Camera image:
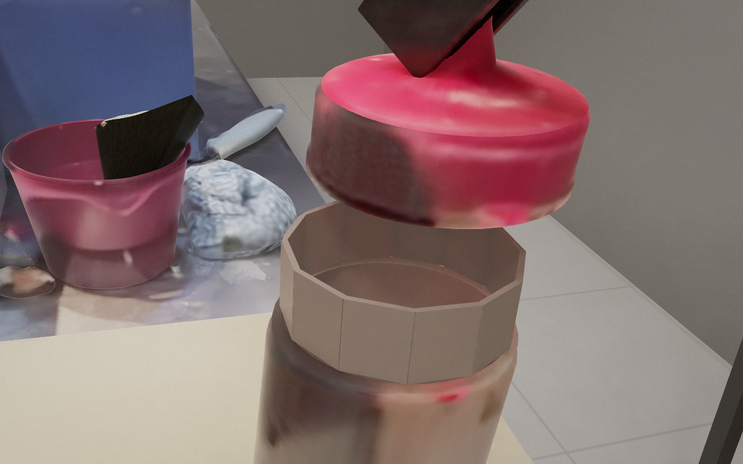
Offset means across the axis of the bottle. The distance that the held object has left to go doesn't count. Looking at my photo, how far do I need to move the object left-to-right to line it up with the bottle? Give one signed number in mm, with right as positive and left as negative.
-5.5 mm
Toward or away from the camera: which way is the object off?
Away from the camera
